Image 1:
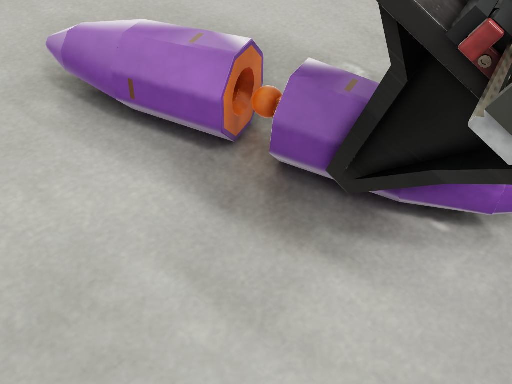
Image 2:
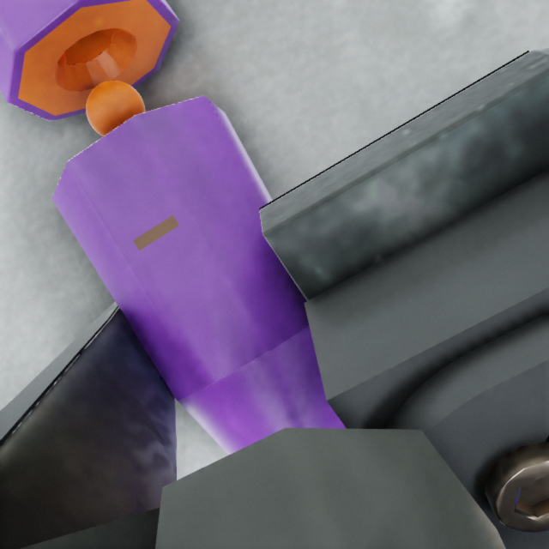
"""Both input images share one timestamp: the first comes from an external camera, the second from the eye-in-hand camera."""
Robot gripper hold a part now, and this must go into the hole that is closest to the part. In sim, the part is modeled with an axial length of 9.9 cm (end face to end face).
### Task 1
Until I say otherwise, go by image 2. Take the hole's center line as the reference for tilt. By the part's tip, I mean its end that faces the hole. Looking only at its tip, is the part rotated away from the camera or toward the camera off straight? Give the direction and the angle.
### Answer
Toward the camera, 4°

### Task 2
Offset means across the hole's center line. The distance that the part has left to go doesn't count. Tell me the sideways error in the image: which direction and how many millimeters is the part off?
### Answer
Left, 2 mm

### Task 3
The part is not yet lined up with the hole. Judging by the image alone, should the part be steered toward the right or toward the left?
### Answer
Toward the right

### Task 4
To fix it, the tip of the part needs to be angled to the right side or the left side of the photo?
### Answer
It needs to be angled to the left side.
